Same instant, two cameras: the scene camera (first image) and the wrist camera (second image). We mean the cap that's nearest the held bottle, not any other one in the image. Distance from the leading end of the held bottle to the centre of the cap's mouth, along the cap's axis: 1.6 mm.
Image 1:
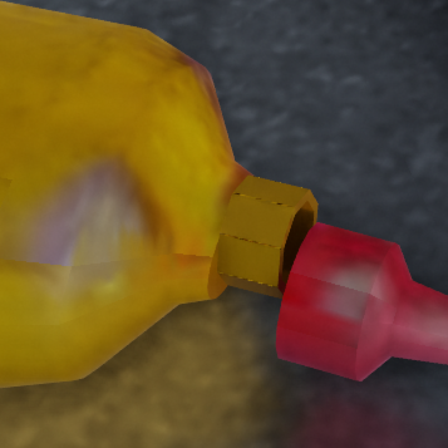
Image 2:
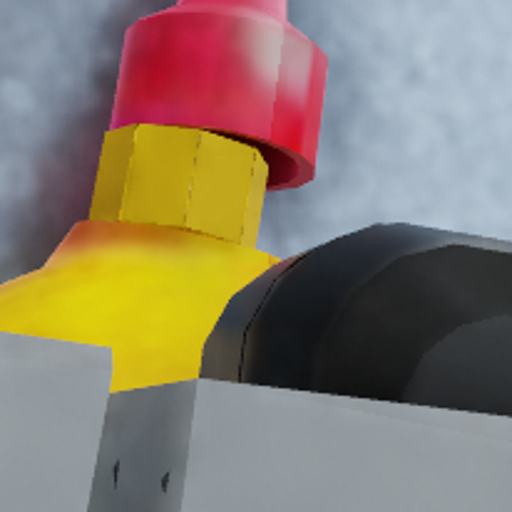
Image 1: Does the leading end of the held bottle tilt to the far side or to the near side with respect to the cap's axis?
near side

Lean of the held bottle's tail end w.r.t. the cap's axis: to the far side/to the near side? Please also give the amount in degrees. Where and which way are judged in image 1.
2° to the far side

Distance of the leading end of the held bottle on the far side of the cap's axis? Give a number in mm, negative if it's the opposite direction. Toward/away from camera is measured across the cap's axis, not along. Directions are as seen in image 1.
-2.7

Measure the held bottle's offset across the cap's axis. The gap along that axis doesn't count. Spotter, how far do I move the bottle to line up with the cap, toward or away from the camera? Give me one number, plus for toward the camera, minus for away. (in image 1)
-2.7 mm

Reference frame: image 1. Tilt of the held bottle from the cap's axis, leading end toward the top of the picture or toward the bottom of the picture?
up
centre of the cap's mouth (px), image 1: [302, 290]
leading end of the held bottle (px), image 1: [298, 244]
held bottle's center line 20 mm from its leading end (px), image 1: [164, 212]
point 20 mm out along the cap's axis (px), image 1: [168, 252]
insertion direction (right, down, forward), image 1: [0.94, 0.22, -0.25]
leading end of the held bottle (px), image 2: [186, 149]
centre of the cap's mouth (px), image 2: [211, 157]
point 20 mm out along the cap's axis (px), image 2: [177, 362]
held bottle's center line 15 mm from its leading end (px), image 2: [159, 307]
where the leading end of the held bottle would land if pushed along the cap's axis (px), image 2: [189, 133]
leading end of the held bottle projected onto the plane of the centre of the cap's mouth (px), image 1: [309, 247]

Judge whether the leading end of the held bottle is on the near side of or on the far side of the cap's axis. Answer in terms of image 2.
near side
